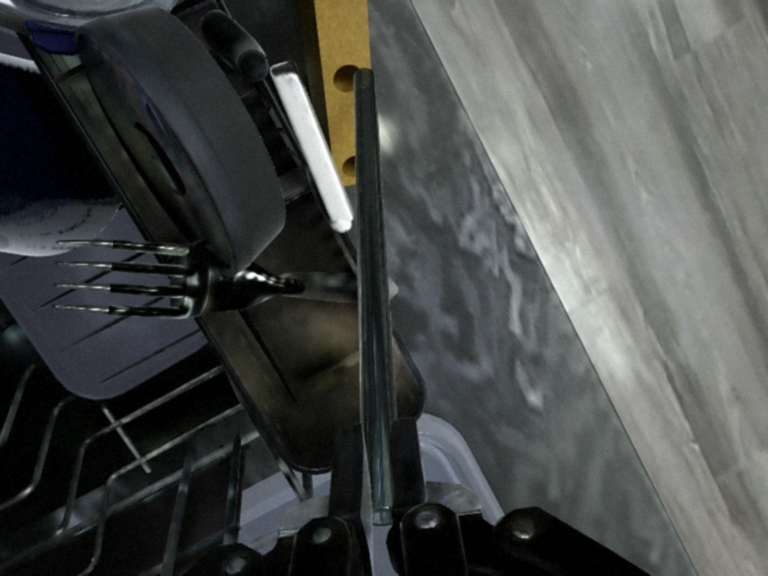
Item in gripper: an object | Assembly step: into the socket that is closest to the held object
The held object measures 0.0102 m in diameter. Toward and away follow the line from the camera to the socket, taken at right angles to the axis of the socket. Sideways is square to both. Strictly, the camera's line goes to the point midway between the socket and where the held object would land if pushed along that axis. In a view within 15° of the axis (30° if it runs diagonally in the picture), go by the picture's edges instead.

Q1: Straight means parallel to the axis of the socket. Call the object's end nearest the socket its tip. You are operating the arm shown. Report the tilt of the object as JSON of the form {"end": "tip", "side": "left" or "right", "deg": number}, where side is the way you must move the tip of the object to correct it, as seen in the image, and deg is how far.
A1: {"end": "tip", "side": "left", "deg": 13}
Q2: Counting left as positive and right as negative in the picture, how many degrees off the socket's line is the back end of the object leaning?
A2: 13°
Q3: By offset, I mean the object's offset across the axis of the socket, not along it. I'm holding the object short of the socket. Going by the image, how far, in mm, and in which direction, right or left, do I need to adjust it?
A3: 7 mm, left
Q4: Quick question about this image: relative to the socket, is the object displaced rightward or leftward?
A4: It's displaced rightward.
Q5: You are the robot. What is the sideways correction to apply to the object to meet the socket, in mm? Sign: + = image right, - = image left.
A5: -7 mm
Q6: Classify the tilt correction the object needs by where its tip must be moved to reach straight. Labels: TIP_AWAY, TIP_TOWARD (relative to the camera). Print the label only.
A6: TIP_TOWARD
